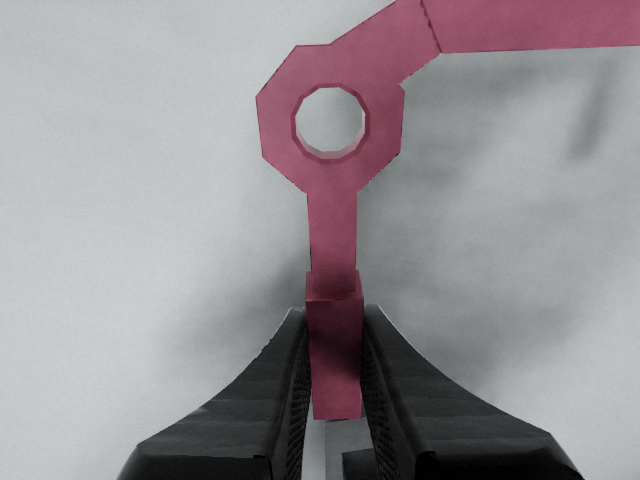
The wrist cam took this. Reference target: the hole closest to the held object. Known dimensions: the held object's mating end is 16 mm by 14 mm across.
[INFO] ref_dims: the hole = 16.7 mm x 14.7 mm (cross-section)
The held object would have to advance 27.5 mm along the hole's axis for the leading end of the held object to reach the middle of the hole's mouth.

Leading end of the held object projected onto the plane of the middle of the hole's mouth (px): (348,466)
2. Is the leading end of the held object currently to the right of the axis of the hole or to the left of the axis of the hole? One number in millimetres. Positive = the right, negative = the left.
-6.0
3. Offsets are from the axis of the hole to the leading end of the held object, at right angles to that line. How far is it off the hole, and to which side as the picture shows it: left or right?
6.0 mm to the left
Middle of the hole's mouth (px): (364,464)
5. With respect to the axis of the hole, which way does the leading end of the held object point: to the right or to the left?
Left
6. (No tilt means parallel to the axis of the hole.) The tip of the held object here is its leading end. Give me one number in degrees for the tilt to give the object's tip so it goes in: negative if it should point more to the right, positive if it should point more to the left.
-6.6°
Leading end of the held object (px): (336,401)
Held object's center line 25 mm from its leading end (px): (335,351)
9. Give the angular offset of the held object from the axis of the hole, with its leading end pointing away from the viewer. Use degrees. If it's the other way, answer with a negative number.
18.4
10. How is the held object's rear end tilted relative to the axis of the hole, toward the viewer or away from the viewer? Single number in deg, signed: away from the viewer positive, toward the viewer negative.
-18.4
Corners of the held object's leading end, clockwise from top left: (313,385), (356,384), (360,419), (313,420)
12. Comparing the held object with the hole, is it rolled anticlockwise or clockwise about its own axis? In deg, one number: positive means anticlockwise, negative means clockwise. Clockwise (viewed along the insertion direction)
-1.9
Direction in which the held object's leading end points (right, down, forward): [0.04, 0.87, 0.50]
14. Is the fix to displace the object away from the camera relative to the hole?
No
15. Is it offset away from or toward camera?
Away
